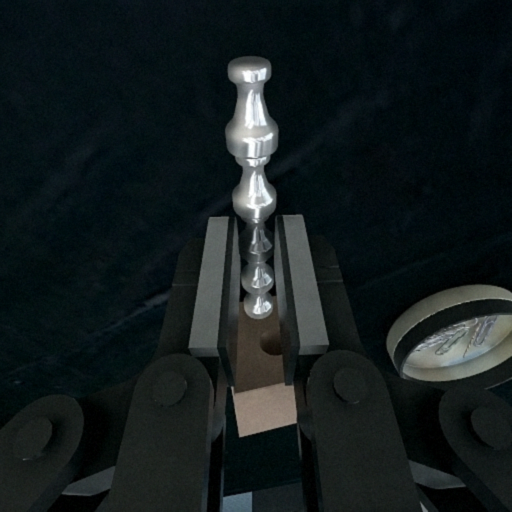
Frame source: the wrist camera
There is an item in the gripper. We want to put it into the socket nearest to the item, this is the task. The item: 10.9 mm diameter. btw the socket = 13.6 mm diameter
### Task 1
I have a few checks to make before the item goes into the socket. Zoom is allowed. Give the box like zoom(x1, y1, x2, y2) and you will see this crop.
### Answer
zoom(170, 220, 340, 390)
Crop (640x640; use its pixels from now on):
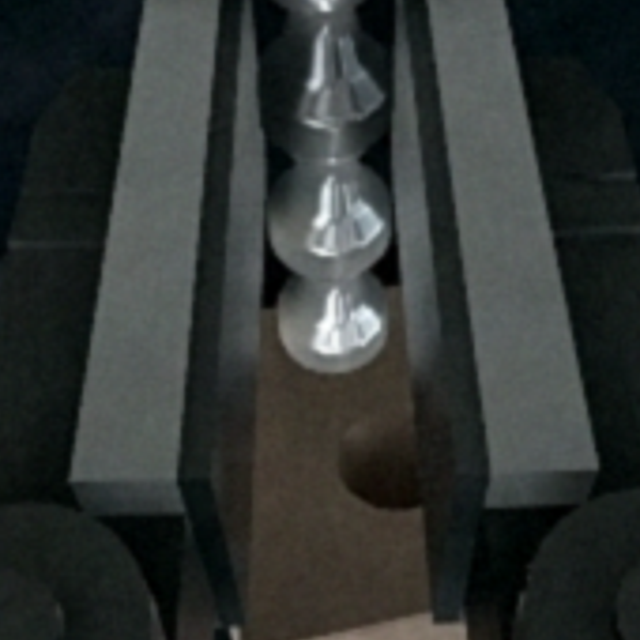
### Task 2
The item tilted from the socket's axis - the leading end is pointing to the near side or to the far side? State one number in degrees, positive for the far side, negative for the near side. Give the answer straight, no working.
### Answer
12
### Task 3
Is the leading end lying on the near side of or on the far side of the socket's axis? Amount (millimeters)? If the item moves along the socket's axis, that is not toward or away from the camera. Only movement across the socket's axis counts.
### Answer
0.3 mm to the near side
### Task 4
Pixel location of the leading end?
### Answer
(333, 327)
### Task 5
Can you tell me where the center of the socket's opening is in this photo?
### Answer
(395, 458)
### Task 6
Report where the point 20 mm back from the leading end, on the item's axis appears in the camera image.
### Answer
(328, 206)
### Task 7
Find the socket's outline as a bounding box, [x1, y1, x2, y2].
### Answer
[335, 411, 455, 510]
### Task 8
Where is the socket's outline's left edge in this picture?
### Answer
(335, 458)
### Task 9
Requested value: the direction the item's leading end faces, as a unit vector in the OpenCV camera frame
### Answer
[0.03, 0.67, 0.75]
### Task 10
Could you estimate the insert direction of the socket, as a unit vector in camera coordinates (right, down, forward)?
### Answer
[0.03, 0.81, 0.59]
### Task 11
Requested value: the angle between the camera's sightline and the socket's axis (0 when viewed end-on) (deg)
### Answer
38
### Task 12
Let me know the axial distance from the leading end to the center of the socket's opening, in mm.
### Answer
21.4
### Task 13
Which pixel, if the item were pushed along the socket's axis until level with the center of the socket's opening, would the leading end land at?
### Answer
(337, 460)
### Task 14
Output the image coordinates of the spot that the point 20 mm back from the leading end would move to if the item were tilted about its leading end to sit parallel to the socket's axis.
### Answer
(329, 172)
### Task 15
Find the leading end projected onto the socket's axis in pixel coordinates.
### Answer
(398, 325)
